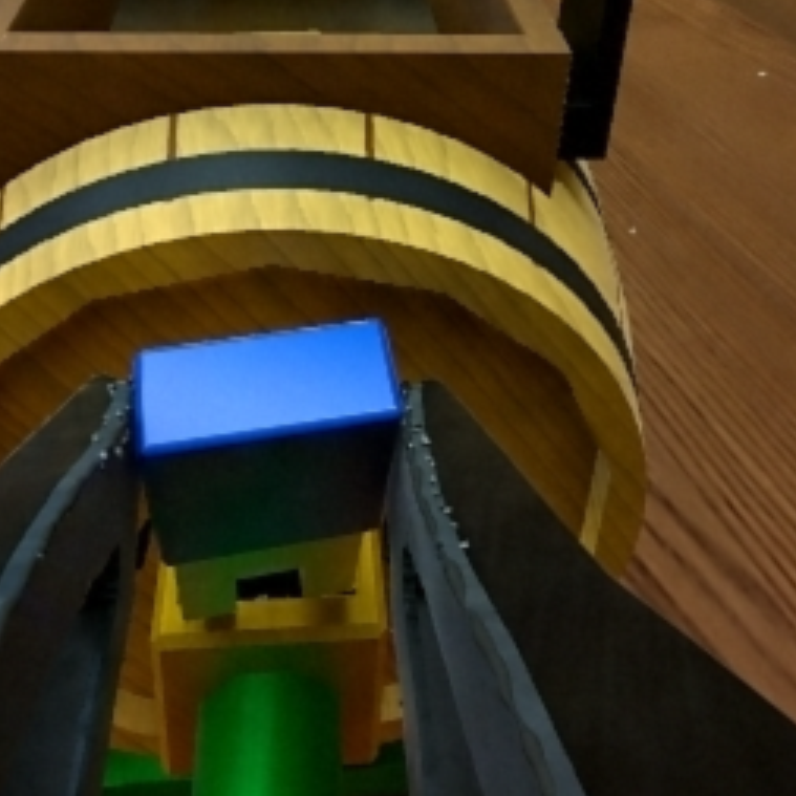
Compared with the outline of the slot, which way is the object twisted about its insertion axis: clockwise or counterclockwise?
It's twisted counterclockwise.
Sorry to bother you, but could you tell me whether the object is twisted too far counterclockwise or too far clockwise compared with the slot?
Counterclockwise
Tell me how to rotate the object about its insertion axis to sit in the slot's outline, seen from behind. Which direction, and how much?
Clockwise, 7 degrees
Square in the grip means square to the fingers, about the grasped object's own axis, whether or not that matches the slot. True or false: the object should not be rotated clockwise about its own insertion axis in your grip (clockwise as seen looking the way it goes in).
False
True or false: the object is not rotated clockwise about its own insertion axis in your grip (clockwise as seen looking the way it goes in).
True
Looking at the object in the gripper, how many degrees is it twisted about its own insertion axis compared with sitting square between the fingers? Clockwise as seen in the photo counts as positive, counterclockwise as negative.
-10°
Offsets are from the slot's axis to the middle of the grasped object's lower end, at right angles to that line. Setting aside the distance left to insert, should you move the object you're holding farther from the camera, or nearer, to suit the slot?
Farther
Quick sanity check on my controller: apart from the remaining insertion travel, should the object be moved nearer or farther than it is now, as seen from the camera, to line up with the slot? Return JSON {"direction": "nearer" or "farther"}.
{"direction": "farther"}
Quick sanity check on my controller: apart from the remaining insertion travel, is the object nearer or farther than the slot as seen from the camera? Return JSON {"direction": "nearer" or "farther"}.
{"direction": "nearer"}
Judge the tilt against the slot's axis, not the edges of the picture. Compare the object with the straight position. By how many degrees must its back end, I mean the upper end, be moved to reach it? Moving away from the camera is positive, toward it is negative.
+17°
